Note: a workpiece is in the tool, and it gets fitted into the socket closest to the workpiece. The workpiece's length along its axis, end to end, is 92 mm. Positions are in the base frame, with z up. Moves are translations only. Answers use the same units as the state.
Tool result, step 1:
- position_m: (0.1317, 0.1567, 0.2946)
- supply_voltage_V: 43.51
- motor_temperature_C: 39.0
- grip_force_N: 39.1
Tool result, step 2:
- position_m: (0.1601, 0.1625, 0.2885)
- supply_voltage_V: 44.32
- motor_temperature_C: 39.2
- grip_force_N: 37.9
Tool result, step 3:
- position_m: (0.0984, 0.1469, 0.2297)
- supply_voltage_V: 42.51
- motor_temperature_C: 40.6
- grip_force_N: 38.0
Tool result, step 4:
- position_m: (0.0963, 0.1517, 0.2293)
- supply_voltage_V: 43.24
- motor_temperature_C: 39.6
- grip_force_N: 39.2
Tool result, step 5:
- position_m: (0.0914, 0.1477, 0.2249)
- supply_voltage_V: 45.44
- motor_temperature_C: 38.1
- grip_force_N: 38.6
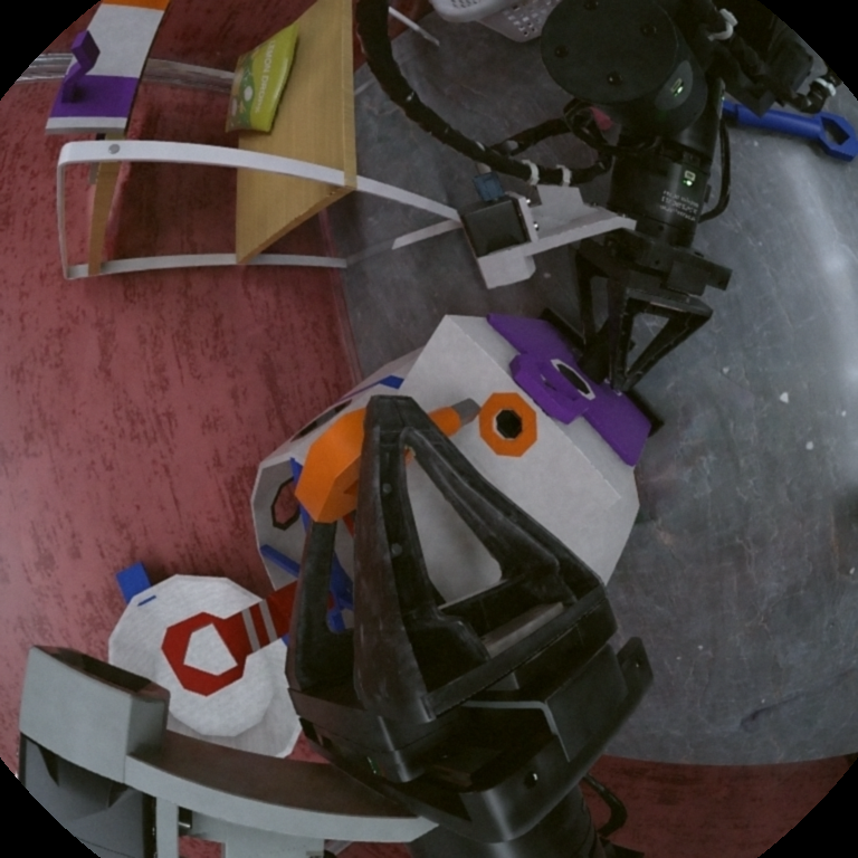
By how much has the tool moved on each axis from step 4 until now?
(-0.0049, -0.0040, -0.0044)
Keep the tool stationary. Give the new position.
(0.0914, 0.1477, 0.2249)
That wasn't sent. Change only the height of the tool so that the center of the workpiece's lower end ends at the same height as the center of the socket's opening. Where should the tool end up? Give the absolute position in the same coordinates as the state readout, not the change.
(0.0914, 0.1477, 0.2093)
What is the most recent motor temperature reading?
38.1 C
